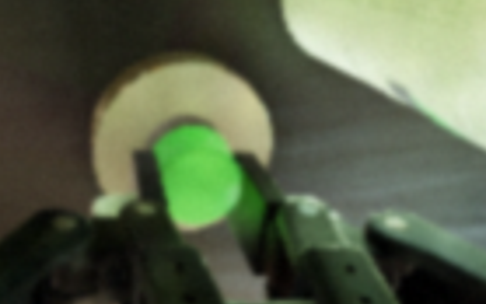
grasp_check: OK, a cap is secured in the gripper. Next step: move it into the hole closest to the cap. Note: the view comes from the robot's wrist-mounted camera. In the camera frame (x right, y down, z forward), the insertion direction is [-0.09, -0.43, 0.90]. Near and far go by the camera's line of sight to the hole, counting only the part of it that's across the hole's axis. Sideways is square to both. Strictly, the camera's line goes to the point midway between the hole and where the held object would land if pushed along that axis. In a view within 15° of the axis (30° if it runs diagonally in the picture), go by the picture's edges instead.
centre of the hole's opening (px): (183, 153)
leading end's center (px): (188, 162)
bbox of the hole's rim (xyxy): [143, 114, 222, 189]
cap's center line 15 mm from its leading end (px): (197, 184)
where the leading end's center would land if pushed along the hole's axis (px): (182, 148)
